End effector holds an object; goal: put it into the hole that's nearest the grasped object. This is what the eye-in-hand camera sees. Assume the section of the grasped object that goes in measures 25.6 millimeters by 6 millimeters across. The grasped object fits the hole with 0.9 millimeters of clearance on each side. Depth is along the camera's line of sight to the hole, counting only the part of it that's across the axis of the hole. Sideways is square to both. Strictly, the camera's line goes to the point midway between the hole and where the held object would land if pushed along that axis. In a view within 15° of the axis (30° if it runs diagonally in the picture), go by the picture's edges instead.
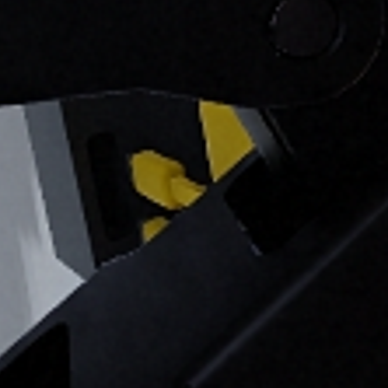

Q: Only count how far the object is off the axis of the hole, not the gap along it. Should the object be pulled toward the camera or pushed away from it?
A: pulled
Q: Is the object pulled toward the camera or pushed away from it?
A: pushed
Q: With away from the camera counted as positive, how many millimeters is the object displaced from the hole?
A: 3.0 mm
